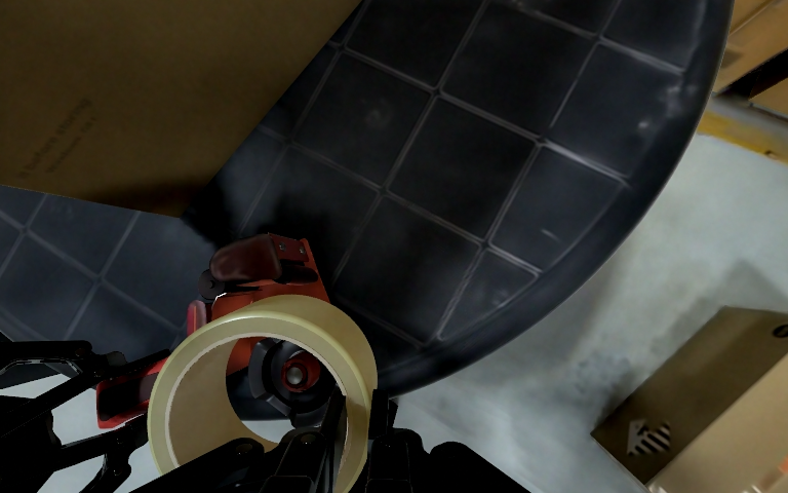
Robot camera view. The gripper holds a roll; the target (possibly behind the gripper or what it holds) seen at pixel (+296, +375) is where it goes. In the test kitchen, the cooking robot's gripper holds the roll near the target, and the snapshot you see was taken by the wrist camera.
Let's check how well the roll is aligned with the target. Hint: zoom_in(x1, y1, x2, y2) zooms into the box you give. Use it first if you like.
zoom_in(110, 193, 410, 493)
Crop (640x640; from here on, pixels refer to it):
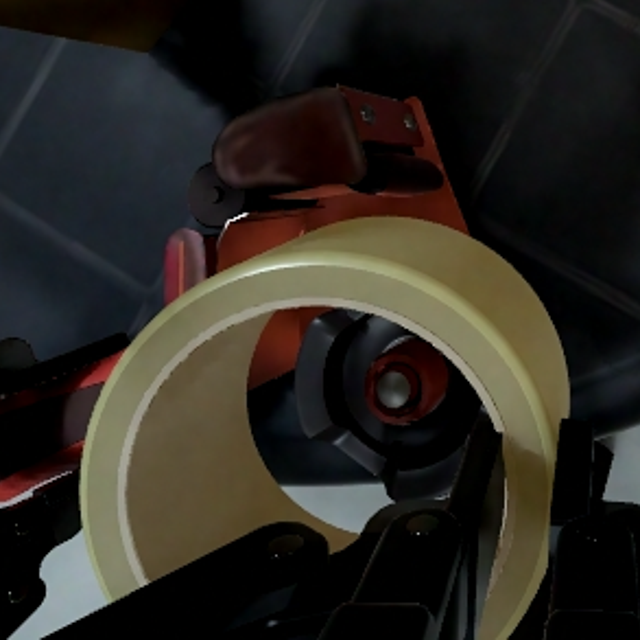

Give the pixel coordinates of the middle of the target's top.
[397, 389]

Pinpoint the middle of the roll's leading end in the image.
[388, 396]

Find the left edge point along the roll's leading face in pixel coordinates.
[206, 399]

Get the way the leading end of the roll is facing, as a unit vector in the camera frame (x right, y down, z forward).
[-0.01, -0.01, 1.00]

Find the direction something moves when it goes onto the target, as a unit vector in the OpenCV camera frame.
[0.12, 0.09, 0.99]

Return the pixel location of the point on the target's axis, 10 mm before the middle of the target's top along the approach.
[383, 398]

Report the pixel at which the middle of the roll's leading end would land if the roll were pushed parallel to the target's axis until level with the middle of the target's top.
[430, 365]

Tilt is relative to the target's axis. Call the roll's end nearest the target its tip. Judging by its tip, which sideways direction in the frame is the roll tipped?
Left

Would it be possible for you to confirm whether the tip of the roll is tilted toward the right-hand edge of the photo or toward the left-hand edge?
It is tilted toward the left-hand edge.

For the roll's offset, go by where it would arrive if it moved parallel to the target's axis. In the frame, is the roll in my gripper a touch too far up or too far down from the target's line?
up

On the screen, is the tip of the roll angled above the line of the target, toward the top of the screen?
Yes

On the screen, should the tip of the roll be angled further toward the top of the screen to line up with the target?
No

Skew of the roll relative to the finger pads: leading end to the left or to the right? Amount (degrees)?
0°

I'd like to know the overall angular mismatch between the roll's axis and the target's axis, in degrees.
9°
